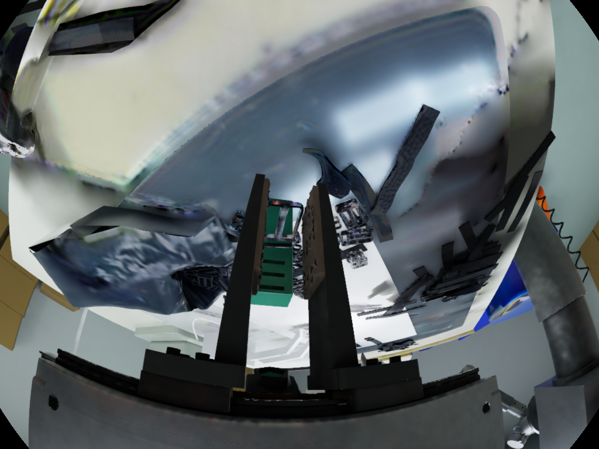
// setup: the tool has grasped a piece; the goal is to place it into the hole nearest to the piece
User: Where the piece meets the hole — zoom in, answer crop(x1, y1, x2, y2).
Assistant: crop(210, 170, 320, 280)
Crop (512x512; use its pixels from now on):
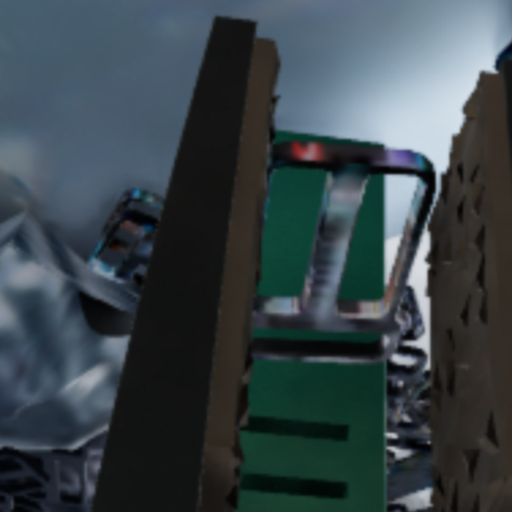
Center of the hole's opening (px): (274, 484)
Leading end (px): (306, 355)
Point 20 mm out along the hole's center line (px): (288, 414)
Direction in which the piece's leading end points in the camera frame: [-0.20, 0.65, 0.73]
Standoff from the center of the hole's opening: 34 mm
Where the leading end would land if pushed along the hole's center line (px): (280, 483)
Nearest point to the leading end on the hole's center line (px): (299, 356)

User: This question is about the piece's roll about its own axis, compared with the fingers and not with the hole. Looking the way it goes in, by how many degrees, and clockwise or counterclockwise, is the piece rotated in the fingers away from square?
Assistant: It's rotated 5.1° counterclockwise away from square.

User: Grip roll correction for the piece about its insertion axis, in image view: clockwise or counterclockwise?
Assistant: clockwise

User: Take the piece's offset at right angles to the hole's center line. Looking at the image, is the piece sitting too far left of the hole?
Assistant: No

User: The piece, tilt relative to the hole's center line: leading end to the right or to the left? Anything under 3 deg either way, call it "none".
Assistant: none

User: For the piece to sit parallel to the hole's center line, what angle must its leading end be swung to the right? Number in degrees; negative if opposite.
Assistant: 0.2

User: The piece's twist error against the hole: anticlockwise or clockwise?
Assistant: The twist error is anticlockwise.

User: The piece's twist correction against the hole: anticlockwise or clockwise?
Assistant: The twist correction is clockwise.

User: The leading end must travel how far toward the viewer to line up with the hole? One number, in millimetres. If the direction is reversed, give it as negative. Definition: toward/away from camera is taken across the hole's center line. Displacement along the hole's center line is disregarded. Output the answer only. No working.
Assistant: 0

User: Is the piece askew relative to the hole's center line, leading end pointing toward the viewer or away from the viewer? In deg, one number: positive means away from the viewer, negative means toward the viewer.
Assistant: -0.7
